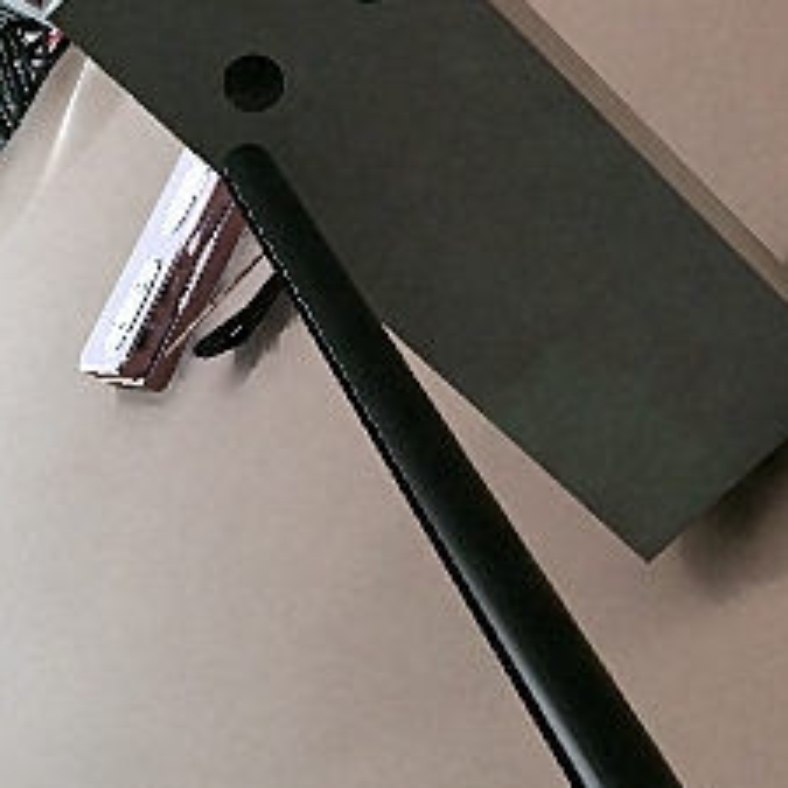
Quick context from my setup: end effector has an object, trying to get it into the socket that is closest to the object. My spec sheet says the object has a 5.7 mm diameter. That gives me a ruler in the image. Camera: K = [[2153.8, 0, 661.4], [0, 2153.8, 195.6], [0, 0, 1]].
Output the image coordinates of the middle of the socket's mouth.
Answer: (253, 83)
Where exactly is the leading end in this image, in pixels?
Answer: (248, 169)
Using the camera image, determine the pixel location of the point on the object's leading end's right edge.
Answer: (275, 165)
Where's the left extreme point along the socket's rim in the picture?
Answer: (222, 85)
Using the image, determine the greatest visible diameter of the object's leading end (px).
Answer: 56 px
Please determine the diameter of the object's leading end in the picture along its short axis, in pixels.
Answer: 50 px
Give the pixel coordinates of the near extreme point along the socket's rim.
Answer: (251, 54)
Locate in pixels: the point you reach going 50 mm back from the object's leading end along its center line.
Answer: (373, 373)
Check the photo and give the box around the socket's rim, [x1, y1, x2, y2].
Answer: [223, 54, 284, 112]
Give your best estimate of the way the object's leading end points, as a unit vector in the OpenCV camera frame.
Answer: [-0.38, -0.36, 0.86]
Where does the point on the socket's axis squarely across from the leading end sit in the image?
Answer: (260, 156)
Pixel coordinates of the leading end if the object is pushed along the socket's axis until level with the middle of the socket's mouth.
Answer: (242, 96)
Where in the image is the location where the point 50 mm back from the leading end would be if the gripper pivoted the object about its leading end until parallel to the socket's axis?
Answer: (262, 365)
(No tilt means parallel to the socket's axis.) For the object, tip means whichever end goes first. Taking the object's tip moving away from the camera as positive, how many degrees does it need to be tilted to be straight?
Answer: 2.5°
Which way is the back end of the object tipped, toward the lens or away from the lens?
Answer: Away from the lens
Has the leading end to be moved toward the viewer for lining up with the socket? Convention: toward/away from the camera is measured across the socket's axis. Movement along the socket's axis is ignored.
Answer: Yes
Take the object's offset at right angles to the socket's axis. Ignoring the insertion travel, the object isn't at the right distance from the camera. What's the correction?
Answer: Bring it closer to the camera.
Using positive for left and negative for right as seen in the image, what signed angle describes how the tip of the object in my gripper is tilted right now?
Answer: 10.5°
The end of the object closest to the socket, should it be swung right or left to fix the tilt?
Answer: It should be swung right.
